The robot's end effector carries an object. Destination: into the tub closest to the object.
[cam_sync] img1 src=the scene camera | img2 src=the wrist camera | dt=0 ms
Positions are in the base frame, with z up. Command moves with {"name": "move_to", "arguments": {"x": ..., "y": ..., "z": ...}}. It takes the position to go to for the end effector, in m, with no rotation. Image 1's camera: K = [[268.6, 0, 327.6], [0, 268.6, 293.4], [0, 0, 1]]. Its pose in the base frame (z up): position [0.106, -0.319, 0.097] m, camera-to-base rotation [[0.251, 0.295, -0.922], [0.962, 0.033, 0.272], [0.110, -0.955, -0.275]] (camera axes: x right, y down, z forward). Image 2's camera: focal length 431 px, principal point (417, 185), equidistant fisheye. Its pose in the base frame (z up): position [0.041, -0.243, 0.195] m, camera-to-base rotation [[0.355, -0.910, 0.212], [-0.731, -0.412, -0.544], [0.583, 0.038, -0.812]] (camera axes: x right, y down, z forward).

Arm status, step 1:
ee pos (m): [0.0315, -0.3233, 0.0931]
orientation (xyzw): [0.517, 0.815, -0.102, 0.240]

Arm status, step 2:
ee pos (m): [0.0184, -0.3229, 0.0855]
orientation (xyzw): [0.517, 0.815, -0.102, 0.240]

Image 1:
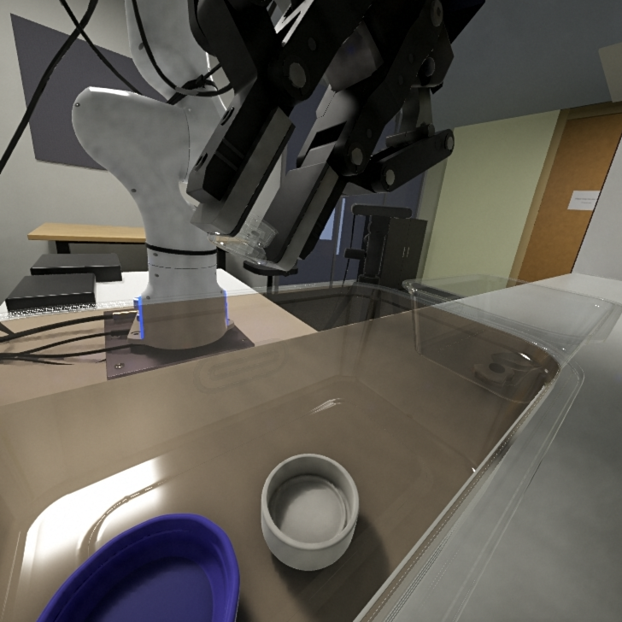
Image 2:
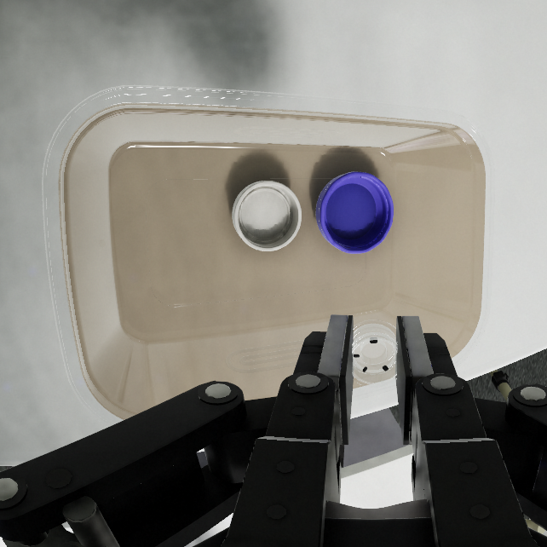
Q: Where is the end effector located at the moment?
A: [0.0184, -0.3229, 0.0855]
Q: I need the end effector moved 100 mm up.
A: {"name": "move_to", "arguments": {"x": 0.0184, "y": -0.3229, "z": 0.1855}}
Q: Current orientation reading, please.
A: [0.517, 0.815, -0.102, 0.240]
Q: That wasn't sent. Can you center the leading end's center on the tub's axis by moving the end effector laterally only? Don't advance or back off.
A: {"name": "move_to", "arguments": {"x": 0.0347, "y": -0.3032, "z": 0.0855}}
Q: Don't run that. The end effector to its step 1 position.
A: {"name": "move_to", "arguments": {"x": 0.0315, "y": -0.3233, "z": 0.0931}}
